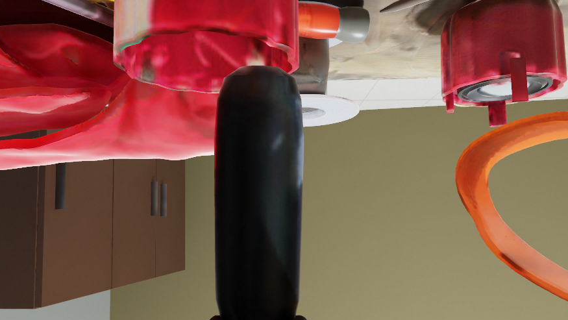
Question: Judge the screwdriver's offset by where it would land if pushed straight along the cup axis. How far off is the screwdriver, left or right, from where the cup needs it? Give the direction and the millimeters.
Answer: 12.8 mm right

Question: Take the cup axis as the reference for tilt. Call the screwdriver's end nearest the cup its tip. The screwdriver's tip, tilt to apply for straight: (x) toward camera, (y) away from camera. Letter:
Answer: y

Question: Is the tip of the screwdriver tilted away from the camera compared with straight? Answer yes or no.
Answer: no

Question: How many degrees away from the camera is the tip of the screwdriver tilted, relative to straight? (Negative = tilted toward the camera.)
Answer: -12°

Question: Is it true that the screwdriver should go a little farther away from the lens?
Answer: Yes
